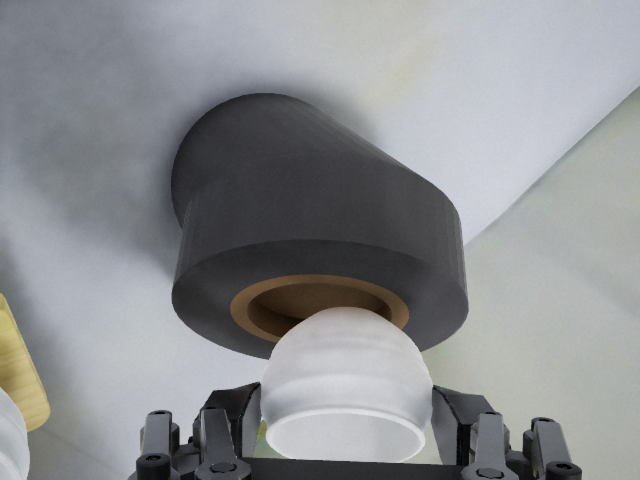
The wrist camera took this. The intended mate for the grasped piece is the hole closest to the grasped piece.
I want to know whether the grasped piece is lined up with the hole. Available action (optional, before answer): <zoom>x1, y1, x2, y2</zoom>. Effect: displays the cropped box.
<zoom>180, 100, 560, 480</zoom>
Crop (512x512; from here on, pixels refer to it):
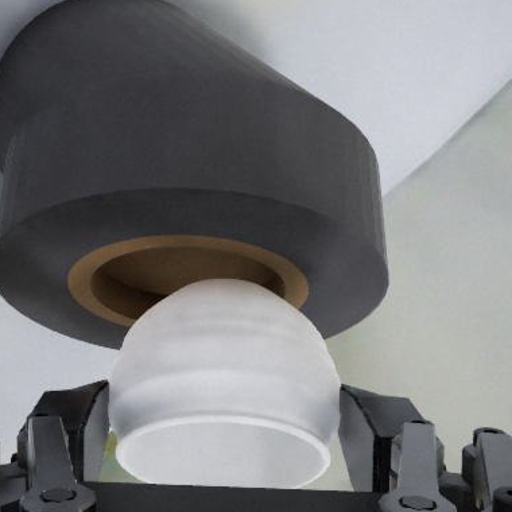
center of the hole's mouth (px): (187, 291)
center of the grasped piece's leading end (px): (224, 306)
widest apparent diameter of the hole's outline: 196 px
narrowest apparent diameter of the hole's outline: 81 px
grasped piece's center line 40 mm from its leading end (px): (222, 443)
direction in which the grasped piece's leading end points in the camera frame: [0.04, -0.79, 0.62]
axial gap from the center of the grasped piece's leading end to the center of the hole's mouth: 4.6 mm
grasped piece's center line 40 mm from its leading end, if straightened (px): (222, 449)
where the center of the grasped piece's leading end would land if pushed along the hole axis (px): (225, 291)

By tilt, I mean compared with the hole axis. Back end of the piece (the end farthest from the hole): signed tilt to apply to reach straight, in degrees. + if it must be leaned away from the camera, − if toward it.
7°

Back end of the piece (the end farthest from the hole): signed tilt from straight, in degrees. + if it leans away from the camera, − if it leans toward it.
-7°

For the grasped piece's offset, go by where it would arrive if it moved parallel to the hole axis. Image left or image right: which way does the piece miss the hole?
Image right
